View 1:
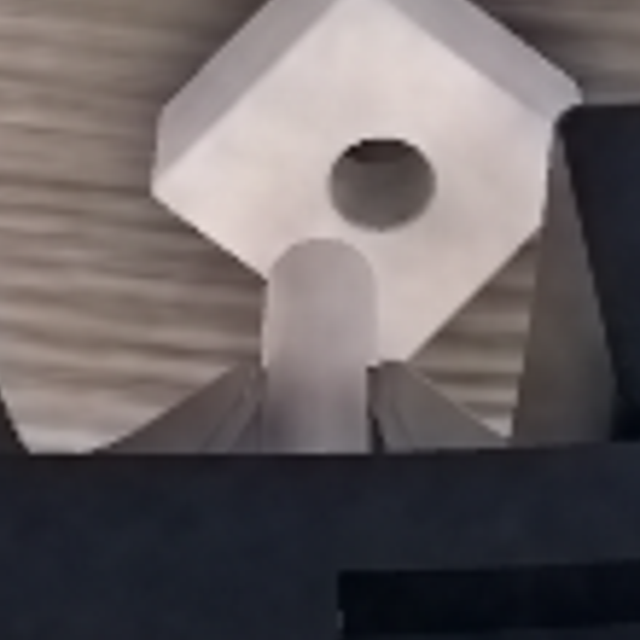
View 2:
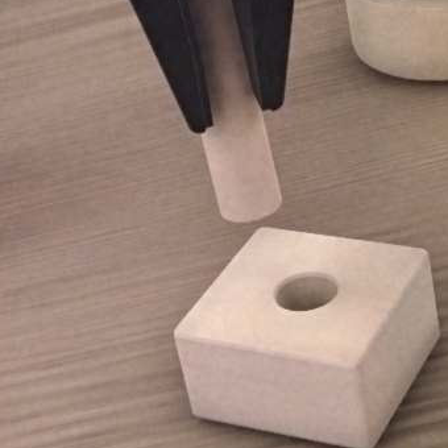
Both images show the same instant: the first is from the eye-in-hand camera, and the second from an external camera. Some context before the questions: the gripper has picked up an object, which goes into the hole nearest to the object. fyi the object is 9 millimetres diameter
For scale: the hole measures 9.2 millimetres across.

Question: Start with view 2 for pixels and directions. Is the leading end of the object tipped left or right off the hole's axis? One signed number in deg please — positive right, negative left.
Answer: 2
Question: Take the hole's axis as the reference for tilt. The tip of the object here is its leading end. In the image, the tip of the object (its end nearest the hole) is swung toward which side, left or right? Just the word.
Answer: right
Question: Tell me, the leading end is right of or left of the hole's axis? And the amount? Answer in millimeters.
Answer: left, 5.4 mm
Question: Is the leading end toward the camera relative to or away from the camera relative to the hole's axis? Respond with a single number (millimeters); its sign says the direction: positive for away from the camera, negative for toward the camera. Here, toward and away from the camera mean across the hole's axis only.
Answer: -1.1
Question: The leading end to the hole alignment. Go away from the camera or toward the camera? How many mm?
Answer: away, 1.1 mm
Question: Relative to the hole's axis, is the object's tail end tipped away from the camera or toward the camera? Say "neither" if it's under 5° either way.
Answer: away
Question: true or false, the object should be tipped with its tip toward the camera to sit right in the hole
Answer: false
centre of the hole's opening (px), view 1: [381, 186]
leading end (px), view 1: [321, 284]
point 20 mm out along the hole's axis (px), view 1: [390, 301]
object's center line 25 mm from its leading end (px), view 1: [319, 425]
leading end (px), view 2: [251, 208]
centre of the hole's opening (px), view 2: [305, 289]
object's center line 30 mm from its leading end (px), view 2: [205, 15]
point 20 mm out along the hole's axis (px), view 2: [284, 177]
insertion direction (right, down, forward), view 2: [0.21, 0.80, 0.56]
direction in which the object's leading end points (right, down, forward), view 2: [0.24, 0.85, 0.46]
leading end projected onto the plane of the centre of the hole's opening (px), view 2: [270, 300]
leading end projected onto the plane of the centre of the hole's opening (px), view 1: [320, 189]
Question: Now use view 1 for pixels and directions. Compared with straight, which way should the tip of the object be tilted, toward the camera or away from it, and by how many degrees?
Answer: Toward the camera, 6°
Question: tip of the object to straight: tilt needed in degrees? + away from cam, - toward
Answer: -6°
